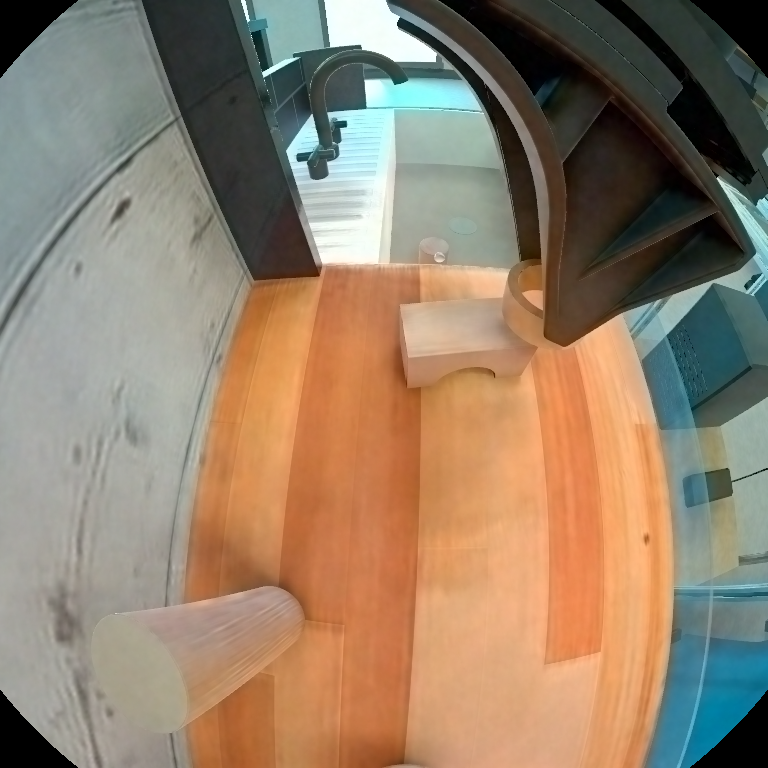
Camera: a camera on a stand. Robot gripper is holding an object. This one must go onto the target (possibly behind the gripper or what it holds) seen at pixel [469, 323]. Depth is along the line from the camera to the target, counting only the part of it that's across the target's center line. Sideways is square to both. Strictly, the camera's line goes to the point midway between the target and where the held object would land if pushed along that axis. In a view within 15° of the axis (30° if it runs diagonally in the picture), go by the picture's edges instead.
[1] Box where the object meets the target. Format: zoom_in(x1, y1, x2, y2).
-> zoom_in(300, 150, 730, 580)
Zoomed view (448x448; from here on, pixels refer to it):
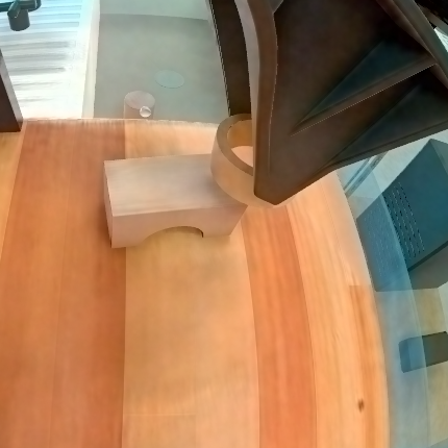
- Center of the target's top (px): (176, 180)
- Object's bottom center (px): (255, 171)
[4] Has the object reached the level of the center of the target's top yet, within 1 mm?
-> No
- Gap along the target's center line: 11.7 mm
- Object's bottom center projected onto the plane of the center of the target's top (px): (246, 187)
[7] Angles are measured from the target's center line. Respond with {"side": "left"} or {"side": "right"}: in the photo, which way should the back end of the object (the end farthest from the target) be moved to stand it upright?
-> {"side": "right"}
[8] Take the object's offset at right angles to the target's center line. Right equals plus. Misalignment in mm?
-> 29.4 mm
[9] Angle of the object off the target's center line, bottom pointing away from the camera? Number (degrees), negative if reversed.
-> -4
